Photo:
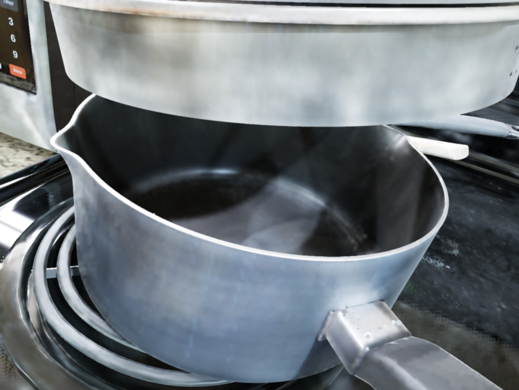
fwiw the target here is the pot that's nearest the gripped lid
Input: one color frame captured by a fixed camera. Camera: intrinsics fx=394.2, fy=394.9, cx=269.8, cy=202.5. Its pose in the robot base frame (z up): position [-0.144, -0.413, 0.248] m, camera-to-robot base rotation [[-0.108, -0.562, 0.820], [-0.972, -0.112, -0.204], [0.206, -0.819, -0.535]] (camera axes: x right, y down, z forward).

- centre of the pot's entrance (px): (268, 137)
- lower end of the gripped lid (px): (287, 55)
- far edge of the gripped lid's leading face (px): (294, 27)

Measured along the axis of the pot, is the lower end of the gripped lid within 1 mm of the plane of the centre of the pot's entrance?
no
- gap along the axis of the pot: 48 mm
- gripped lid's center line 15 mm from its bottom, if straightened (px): (294, 22)

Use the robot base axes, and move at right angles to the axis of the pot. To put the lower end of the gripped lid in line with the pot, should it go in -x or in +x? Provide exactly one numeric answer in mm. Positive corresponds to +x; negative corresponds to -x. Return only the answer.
9

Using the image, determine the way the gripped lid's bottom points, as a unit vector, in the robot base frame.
[-0.05, -0.17, -0.98]

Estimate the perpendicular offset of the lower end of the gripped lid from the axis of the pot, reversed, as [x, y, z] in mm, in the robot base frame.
[8.8, -1.5, 0.0]

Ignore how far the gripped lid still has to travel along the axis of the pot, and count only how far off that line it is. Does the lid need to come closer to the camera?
No.

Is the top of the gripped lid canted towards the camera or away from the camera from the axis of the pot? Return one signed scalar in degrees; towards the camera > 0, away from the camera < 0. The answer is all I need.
-1

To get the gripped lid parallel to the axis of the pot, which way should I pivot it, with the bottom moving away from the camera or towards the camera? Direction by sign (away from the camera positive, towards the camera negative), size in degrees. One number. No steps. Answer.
1

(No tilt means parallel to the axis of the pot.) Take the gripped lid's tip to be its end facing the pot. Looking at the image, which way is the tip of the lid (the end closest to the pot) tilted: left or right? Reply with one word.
right

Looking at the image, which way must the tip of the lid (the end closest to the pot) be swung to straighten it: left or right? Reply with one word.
left

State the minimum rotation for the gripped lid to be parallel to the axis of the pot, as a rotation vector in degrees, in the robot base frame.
[10, -3, 0]
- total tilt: 10 degrees
